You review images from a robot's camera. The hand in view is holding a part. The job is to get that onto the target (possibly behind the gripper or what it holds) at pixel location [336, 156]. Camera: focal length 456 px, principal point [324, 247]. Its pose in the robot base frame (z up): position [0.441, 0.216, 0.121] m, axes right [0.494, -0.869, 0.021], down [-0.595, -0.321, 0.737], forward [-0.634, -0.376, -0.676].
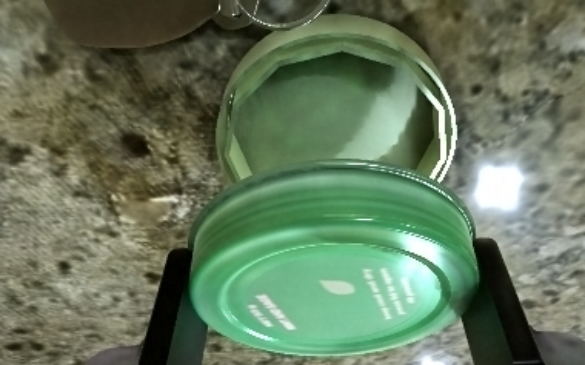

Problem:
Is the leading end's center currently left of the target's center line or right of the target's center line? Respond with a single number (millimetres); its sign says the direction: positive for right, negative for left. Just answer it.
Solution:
-2.7

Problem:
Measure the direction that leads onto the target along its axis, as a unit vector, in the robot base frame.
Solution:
[0.00, 0.00, -1.00]

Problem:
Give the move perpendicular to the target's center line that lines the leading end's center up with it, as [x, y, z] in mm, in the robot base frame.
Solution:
[11.0, 3.9, 0.0]

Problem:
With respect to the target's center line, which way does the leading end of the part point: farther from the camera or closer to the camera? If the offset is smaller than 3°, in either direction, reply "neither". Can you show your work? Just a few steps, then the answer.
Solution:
Leading end at [332, 256]
10 mm back along its center line: [333, 290]
If it were straight, that would be at [333, 287]
The difference has a component of 3.8 px farther from the camera
At about 2.46 px/mm, that's 3.8 / 2.46 = 1.5 mm
Its tail end leans asin(1.5 / 10) = 9° that way, so its leading end points closer to the camera
So: closer

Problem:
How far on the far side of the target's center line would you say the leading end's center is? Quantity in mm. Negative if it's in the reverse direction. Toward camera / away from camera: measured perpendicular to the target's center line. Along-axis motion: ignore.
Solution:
11.4

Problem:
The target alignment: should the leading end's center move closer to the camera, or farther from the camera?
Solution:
closer

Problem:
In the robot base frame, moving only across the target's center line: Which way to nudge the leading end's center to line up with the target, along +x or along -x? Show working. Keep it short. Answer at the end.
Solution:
Move right ≈ 2.7 mm, along [0.54, -0.84, 0.00]
Move farther from the camera ≈ -11.4 mm, along [-0.84, -0.54, 0.00]
x: 2.7 × 0.54 + -11.4 × -0.84 = 11.0 mm
So: +x

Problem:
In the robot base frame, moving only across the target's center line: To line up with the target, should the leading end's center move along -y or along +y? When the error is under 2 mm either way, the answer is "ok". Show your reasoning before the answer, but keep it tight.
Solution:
Move right ≈ 2.7 mm, along [0.54, -0.84, 0.00]
Move farther from the camera ≈ -11.4 mm, along [-0.84, -0.54, 0.00]
y: 2.7 × -0.84 + -11.4 × -0.54 = 3.9 mm
So: +y

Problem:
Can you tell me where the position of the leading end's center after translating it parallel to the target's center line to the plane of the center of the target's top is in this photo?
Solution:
[329, 188]
